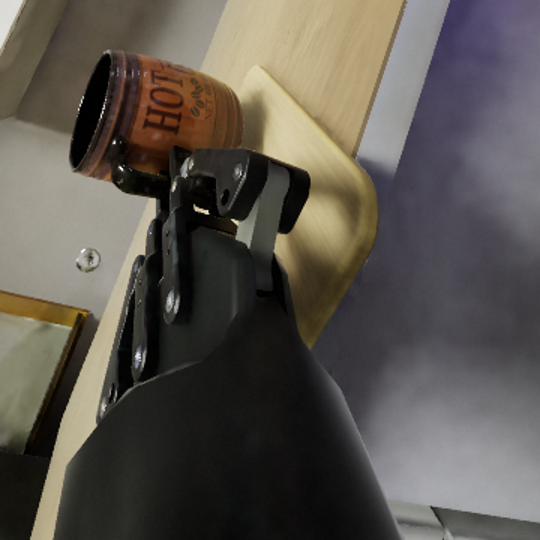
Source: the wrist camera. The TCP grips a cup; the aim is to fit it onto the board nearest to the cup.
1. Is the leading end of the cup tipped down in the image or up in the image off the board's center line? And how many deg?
6 deg up
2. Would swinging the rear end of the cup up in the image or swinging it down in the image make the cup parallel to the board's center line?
Up
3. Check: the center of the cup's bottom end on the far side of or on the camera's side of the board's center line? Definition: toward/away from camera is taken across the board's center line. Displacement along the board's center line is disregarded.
Far side
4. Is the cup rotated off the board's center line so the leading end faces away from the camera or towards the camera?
Away
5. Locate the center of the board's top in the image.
[244, 177]
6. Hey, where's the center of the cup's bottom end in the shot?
[212, 133]
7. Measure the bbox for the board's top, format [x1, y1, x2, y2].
[200, 59, 383, 465]
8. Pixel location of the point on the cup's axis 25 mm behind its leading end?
[188, 127]
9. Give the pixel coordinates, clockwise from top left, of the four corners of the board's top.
[253, 59], [383, 196], [223, 465], [200, 170]
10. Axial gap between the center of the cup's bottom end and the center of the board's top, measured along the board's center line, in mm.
31.9 mm
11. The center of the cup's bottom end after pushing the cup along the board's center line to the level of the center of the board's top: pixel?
[245, 145]
